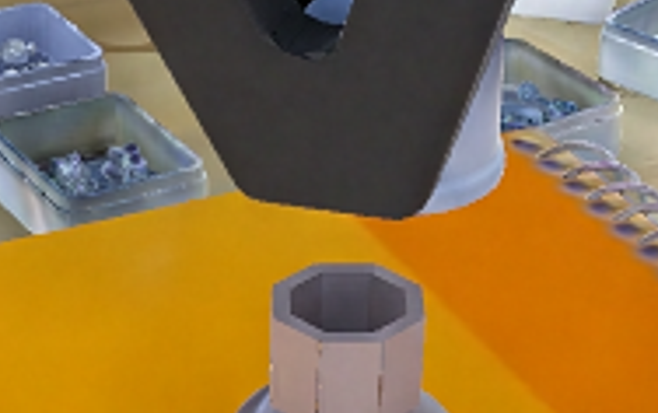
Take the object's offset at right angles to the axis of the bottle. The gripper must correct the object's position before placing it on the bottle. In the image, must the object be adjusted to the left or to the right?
To the left
